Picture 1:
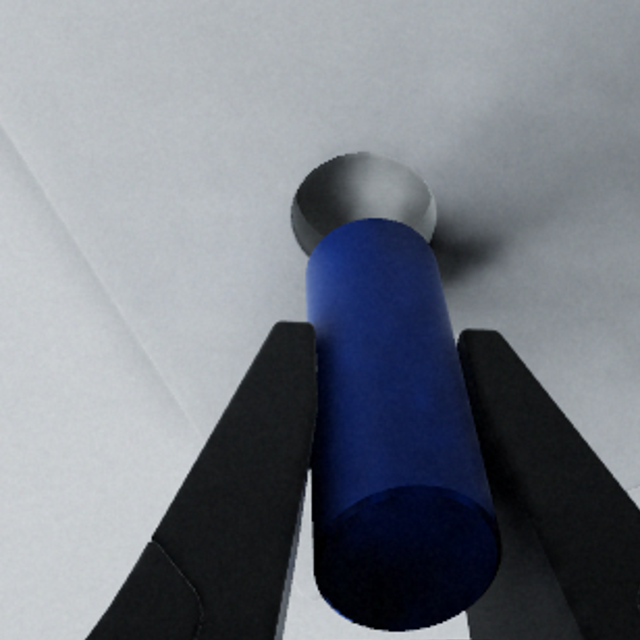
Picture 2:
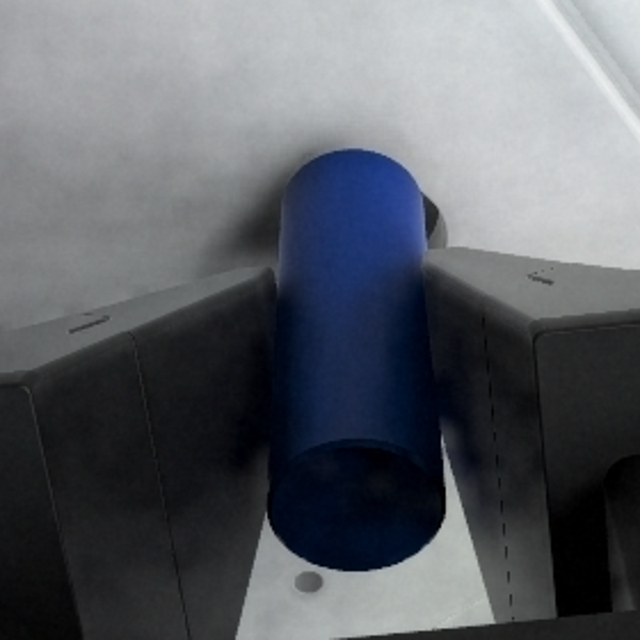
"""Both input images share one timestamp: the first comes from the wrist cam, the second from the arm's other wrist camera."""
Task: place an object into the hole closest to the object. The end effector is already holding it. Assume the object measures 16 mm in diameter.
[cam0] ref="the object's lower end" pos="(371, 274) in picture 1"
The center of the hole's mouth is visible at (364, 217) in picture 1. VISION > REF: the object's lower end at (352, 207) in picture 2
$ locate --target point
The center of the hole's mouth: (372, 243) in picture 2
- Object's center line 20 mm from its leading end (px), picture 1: (383, 368)
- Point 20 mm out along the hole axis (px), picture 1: (364, 309)
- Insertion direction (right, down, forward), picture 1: [-0.11, -0.44, 0.89]
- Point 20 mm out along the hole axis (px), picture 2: (384, 342)
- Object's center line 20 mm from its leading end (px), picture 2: (354, 313)
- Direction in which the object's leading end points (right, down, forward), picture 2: [-0.03, -0.54, 0.84]
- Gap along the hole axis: 2.3 mm
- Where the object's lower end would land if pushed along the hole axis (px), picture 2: (351, 197)
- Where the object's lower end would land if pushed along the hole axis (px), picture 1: (371, 265)
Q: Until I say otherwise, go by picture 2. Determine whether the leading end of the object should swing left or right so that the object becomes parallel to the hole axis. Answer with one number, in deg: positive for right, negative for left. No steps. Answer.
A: -3
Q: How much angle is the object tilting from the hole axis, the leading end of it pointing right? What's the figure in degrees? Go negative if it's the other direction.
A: 3
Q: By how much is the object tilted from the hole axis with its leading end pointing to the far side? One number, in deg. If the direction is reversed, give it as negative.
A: -2
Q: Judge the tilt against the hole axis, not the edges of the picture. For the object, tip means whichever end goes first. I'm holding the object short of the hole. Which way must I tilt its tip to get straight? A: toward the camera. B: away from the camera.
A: B
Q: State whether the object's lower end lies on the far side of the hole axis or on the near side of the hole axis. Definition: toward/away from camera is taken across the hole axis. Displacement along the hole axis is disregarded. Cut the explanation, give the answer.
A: Near side
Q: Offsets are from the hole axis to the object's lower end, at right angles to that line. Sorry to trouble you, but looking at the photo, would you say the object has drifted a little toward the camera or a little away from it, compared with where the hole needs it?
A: toward
